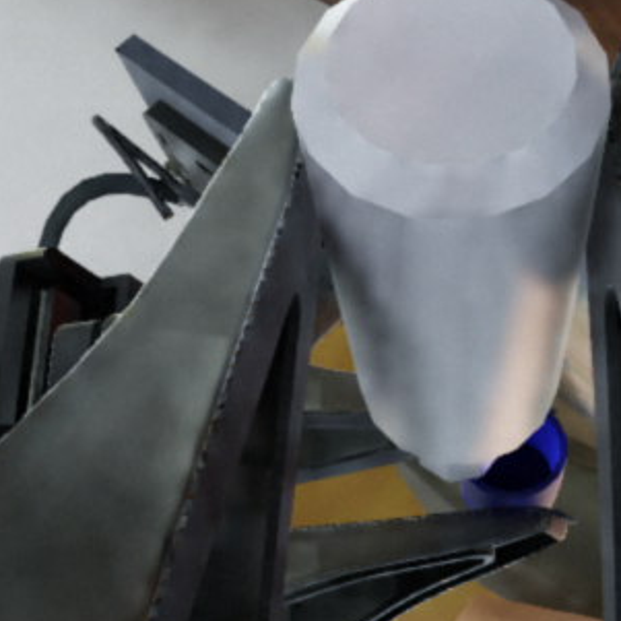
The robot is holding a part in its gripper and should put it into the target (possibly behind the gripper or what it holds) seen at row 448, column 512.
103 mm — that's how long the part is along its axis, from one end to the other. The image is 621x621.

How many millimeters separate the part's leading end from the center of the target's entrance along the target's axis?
5.4 mm
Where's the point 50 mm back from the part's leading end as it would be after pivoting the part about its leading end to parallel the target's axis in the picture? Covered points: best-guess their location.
x=452, y=322
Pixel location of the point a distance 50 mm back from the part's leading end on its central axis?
x=454, y=323
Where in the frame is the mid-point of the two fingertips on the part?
x=457, y=116
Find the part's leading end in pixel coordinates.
x=457, y=442
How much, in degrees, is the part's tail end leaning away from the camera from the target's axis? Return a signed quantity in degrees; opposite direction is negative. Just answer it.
-0.3
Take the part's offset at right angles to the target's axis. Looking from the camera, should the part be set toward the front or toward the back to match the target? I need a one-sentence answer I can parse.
It should be set toward the back.
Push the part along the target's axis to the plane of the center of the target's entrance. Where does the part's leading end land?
x=458, y=452
